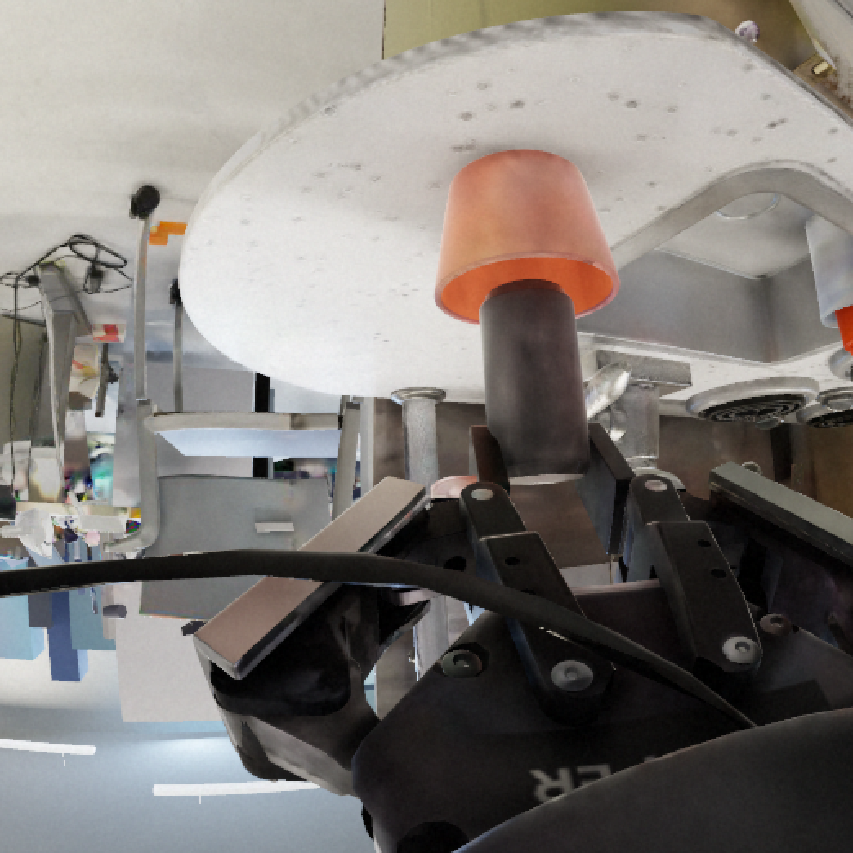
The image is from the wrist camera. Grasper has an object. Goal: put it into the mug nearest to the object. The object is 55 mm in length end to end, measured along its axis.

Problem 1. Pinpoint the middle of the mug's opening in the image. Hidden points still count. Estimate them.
(527, 296)
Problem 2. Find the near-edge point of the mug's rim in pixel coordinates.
(524, 258)
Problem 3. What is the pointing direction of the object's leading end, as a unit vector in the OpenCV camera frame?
[-0.05, -0.97, 0.24]
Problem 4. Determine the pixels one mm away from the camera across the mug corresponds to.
1.3
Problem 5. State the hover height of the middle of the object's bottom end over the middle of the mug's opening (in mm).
1.4
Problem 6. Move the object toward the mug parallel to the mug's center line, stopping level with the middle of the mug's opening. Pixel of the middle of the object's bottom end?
(524, 292)
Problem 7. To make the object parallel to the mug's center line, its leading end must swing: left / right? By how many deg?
1° right
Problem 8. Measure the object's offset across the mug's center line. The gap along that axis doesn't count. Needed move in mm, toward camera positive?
-3.9 mm
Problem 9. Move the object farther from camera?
Yes
